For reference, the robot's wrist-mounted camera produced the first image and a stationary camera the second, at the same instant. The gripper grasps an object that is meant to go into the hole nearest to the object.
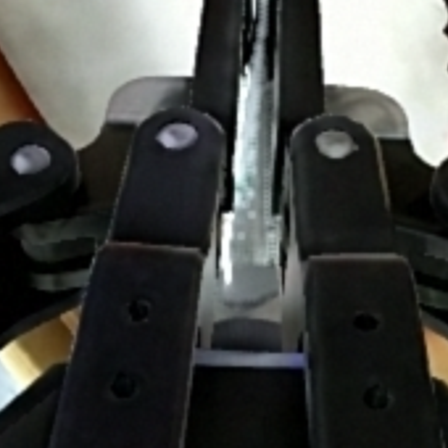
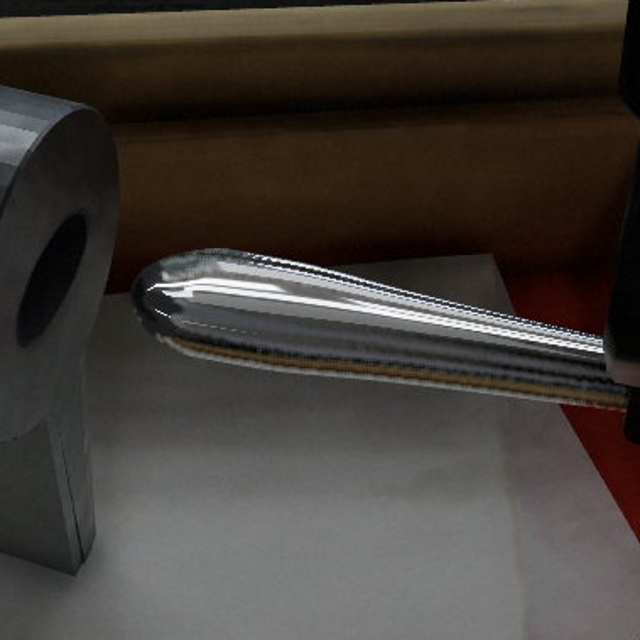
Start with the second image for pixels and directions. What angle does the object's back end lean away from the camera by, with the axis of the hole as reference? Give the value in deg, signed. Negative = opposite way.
-4

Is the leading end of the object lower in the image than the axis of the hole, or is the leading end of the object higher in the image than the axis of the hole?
higher

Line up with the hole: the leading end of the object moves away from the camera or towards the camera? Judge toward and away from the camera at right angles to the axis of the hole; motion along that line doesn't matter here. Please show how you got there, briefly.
The second image: leading end at [133, 287], hole at [54, 275]
The first image: leading end at [240, 304], hole at [253, 342]
Let g be the gap along the axis, d the offset away from the second image's camera, and s the offset downward in the second image
s ≈ -1.5 mm
In the second image it looks 13.0 mm out along the axis: 0.94 g + 0.35 d = 13.0
In the first image it looks -4.0 mm across the axis (right is positive): -0.63 d + 0.77 s = -4.0
Solving: g = 12.1 mm, d = 4.5 mm
So: towards
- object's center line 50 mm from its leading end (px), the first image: [250, 167]
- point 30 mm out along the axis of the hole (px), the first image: [260, 265]
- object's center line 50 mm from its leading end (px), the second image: [437, 347]
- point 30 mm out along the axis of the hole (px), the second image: [228, 322]
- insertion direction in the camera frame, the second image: [-0.94, -0.25, 0.25]
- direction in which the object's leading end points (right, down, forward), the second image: [-0.93, -0.19, 0.32]
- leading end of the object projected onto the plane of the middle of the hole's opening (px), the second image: [65, 269]
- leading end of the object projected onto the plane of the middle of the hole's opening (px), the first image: [238, 333]

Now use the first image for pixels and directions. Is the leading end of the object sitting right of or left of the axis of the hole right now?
left

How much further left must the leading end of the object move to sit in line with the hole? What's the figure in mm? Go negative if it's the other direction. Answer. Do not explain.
-4.0
